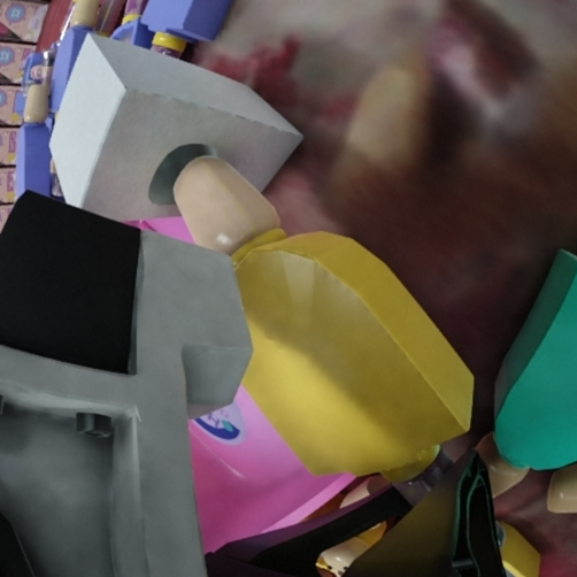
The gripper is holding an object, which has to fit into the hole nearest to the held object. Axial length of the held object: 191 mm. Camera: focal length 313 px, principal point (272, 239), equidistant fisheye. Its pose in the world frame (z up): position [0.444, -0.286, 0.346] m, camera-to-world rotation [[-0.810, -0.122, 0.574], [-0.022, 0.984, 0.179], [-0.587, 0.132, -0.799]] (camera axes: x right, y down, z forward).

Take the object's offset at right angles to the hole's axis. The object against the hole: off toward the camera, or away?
away
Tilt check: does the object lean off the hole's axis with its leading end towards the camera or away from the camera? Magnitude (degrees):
Towards, 4°
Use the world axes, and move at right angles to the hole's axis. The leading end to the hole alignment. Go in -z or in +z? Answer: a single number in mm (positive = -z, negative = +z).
-4
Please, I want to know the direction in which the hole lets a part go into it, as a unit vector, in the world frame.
[0.75, -0.66, 0.00]
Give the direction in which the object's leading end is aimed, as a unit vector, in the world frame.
[0.71, -0.70, 0.05]
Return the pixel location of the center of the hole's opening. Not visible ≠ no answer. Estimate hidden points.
(183, 176)
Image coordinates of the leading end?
(195, 173)
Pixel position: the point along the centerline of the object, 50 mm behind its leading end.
(279, 288)
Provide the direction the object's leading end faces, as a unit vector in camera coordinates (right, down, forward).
[-0.59, -0.77, 0.25]
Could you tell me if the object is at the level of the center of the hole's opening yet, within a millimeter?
Yes
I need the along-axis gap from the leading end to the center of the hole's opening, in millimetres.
1 mm
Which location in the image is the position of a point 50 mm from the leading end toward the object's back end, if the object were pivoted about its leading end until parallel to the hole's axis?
(280, 285)
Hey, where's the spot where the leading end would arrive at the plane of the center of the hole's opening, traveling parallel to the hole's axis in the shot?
(194, 172)
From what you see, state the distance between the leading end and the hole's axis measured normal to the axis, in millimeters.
5 mm
